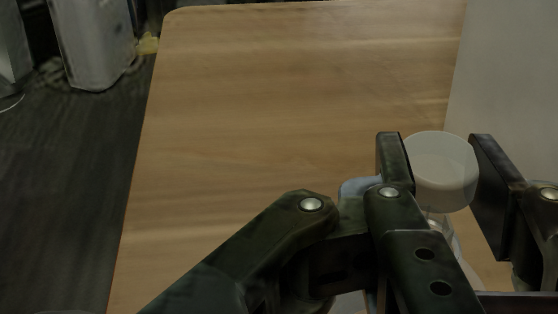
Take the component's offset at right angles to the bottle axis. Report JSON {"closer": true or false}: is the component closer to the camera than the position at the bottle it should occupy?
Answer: {"closer": true}
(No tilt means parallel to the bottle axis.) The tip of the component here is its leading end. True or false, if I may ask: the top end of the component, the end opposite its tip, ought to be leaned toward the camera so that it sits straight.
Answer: False
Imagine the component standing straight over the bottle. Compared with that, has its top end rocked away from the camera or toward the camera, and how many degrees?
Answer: Toward the camera, 5 degrees.
